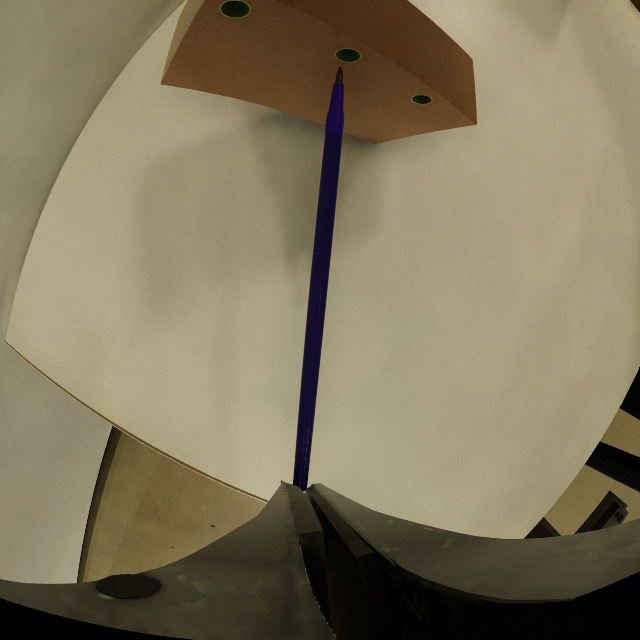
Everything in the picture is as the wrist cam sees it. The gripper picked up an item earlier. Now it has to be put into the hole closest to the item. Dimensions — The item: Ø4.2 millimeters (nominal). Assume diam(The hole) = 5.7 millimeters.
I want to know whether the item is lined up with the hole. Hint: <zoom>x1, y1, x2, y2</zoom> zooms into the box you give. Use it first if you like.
<zoom>290, 10, 430, 150</zoom>
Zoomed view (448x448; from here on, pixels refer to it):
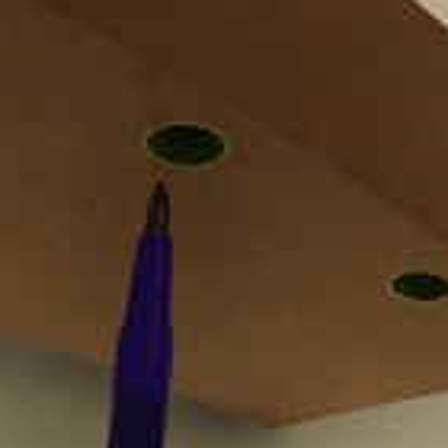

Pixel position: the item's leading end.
(161, 184)

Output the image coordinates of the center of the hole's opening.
(185, 145)

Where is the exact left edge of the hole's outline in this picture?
(146, 142)

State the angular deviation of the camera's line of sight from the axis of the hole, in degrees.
54.3

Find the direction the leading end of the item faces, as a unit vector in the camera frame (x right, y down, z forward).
[0.10, -0.97, -0.20]

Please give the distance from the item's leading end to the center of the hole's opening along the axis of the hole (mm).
2.7

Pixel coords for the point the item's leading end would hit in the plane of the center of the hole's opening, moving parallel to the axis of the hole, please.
(163, 157)

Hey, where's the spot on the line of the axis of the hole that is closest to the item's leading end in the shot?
(183, 172)

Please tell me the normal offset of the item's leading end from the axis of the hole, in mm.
2.5

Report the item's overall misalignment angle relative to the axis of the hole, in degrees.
1.3
